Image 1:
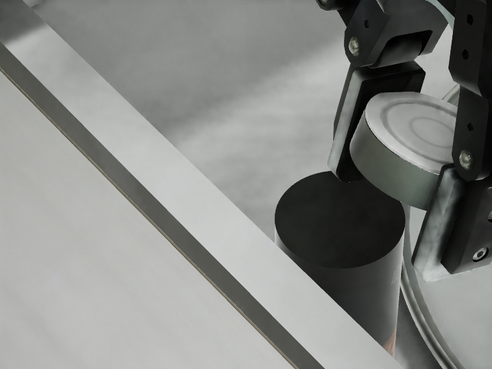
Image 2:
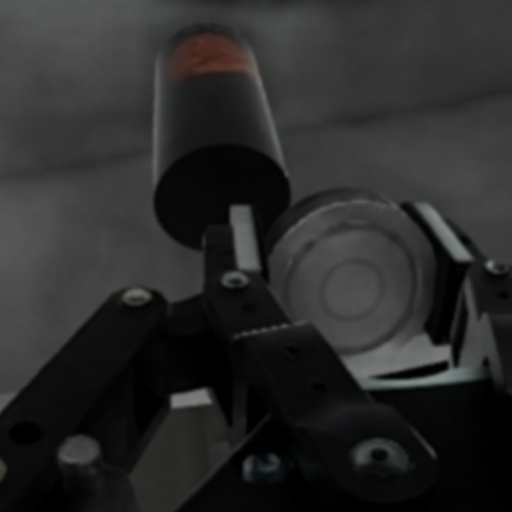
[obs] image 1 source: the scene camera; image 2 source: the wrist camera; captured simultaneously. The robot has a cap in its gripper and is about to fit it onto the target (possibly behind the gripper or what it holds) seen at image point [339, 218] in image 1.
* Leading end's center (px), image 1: (417, 169)
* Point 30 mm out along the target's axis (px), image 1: (342, 150)
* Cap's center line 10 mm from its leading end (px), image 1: (430, 140)
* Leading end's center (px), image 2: (340, 270)
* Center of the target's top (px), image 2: (222, 202)
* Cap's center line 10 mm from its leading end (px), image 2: (349, 285)
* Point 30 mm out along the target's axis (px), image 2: (231, 275)
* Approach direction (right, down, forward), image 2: [-0.03, -0.55, 0.84]
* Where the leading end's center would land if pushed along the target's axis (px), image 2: (309, 172)
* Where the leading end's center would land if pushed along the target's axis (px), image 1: (409, 260)
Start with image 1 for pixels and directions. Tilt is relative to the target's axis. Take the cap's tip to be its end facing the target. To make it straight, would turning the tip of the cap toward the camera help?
No
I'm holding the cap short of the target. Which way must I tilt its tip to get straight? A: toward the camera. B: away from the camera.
B
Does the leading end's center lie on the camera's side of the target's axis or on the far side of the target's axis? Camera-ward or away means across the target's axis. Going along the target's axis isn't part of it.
Camera's side
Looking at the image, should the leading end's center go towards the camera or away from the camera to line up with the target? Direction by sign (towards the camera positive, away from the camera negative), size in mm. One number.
-15
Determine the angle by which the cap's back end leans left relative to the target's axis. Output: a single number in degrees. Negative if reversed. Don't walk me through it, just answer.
-18
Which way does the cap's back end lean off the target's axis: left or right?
Right
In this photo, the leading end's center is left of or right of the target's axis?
Right
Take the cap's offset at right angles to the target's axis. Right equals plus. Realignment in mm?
-22 mm
